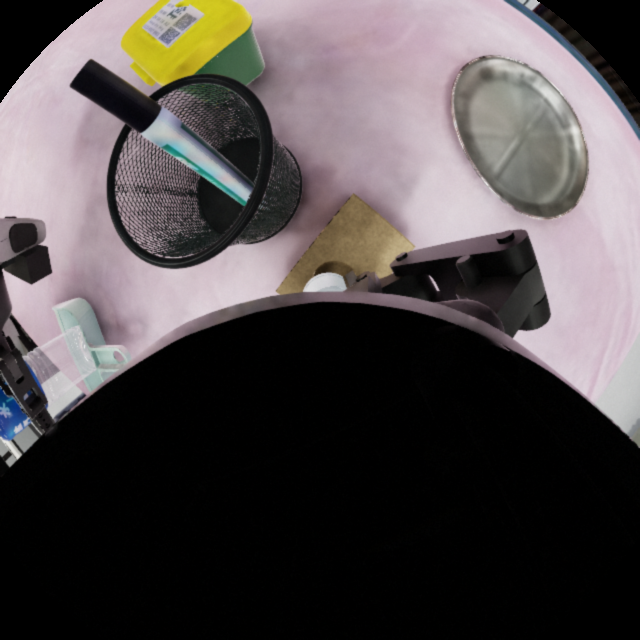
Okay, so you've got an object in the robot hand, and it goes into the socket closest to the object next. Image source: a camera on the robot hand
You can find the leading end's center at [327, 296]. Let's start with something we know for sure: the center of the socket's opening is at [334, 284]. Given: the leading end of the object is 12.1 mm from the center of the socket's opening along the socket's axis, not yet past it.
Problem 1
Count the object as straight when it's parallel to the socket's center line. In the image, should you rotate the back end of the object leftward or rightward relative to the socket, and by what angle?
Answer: Leftward, 11°
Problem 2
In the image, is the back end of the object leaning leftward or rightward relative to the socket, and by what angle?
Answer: Rightward, 11°
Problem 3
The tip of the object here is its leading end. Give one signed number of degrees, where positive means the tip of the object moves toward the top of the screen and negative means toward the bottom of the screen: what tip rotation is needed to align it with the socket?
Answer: -10
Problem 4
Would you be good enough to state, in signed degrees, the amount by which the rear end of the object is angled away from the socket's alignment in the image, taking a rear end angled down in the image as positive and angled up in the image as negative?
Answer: +10°
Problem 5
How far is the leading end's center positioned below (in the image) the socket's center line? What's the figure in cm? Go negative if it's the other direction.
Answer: 0.41
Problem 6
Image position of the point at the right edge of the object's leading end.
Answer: [352, 294]
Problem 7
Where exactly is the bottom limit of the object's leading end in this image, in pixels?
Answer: [326, 317]
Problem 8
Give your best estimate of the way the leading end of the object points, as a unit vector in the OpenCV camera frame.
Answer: [-0.09, -0.51, 0.86]
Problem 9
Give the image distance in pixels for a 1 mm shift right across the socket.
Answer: 1.6
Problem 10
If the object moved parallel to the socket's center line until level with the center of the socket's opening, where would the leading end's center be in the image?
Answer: [329, 290]
